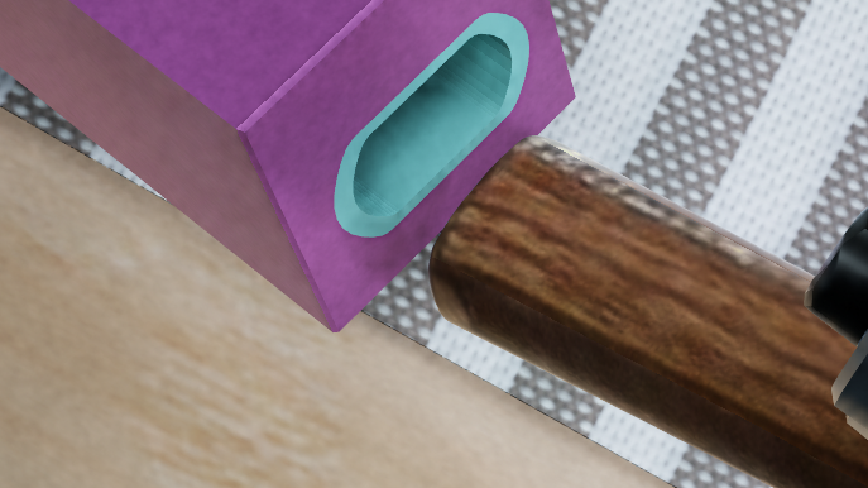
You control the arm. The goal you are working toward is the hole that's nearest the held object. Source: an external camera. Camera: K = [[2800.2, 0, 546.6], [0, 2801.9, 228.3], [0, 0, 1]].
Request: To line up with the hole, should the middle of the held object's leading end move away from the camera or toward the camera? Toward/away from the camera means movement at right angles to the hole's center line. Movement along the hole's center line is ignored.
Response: Toward
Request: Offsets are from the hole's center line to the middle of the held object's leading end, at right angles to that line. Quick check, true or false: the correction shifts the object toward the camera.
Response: True
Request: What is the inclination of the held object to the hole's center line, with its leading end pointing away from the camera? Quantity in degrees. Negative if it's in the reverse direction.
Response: 5
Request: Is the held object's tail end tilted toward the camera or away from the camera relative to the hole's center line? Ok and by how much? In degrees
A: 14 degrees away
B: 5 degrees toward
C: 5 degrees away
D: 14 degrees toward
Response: B
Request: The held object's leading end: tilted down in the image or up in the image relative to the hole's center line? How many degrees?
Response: Down, 8 degrees
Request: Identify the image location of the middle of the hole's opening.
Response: (433, 126)
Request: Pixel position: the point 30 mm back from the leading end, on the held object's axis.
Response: (742, 356)
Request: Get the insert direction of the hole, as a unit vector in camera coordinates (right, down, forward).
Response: [-0.72, -0.53, 0.45]
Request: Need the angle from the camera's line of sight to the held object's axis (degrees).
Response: 57 degrees
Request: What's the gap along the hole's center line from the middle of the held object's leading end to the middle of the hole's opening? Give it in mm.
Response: 9 mm
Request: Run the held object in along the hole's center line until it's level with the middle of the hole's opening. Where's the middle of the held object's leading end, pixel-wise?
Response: (413, 168)
